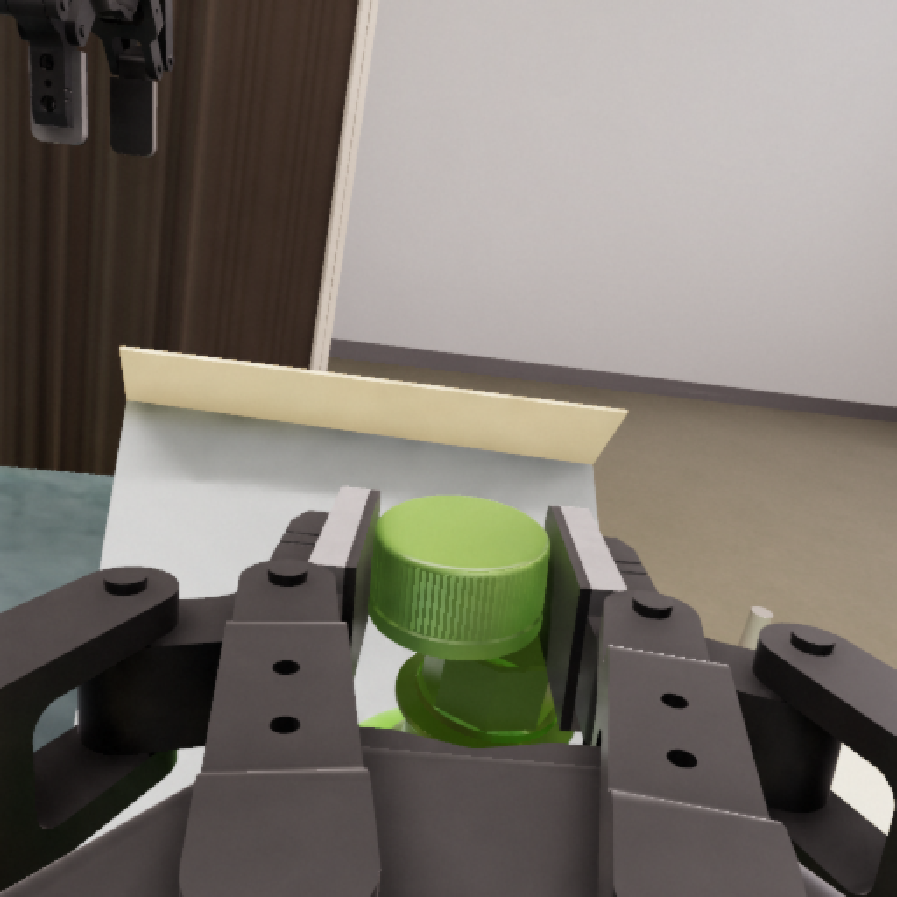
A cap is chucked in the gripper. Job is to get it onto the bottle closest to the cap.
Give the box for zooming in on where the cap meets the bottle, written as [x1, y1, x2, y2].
[300, 490, 670, 860]
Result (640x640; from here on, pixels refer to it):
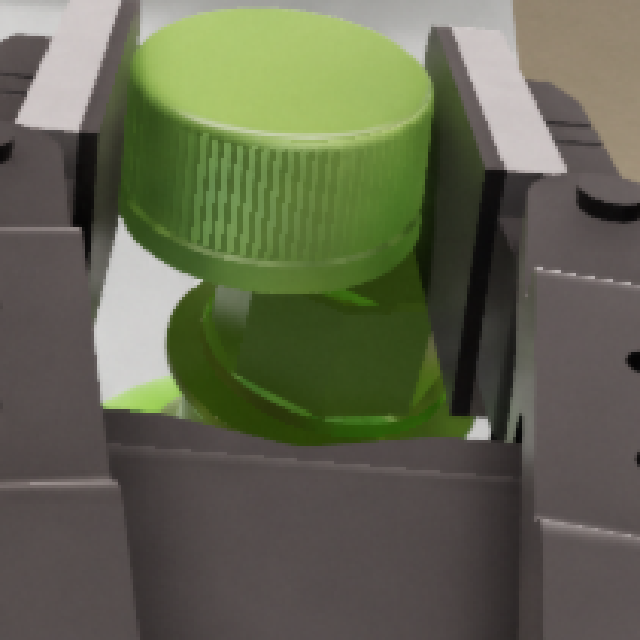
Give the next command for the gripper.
Swing the cap's top 6° to the right, pivoting on its bottom. Shift the cap 8.9 mm to the right and 2.5 mm away from the viewer. Then slide it straight on.
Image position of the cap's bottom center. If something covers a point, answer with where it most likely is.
[269, 207]
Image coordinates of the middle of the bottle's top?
[351, 244]
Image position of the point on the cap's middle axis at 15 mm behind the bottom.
[282, 73]
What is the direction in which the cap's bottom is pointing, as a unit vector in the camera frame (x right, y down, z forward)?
[-0.08, 0.93, 0.35]
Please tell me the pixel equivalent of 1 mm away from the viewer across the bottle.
5.2
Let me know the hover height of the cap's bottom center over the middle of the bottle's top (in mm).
3.4 mm
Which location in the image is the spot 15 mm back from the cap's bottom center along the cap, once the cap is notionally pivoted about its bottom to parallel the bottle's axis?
[297, 75]
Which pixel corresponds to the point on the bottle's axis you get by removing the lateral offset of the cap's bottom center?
[358, 216]
